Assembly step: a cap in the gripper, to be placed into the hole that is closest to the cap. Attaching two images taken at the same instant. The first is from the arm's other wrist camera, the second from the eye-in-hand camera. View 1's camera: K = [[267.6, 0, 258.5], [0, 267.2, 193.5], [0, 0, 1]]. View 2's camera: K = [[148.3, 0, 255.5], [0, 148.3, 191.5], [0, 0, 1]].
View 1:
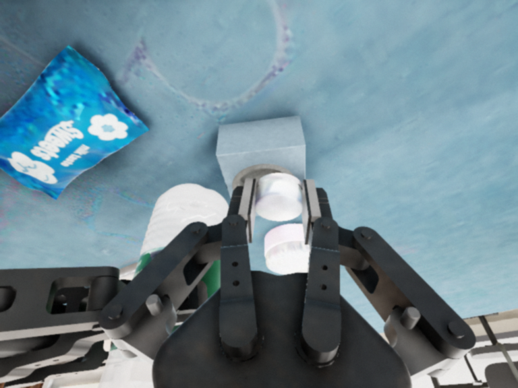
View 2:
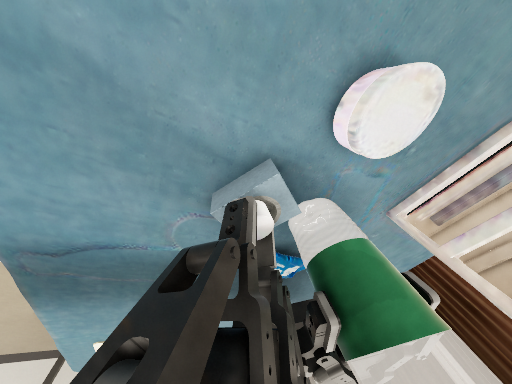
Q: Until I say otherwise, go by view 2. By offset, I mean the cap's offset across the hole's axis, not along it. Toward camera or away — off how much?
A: 8 mm toward the camera.

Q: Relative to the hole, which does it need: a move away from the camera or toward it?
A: away

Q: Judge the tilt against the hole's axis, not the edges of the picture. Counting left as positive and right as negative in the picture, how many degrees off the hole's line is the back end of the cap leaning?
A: -4°

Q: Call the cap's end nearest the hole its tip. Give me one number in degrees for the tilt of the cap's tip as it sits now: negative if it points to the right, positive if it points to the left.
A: +4°

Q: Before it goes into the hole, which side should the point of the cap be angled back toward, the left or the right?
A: It should be angled back toward the right.

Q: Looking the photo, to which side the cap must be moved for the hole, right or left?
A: Right

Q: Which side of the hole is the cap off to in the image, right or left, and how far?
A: Left, 6 mm

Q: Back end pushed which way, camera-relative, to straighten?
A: Toward the camera.
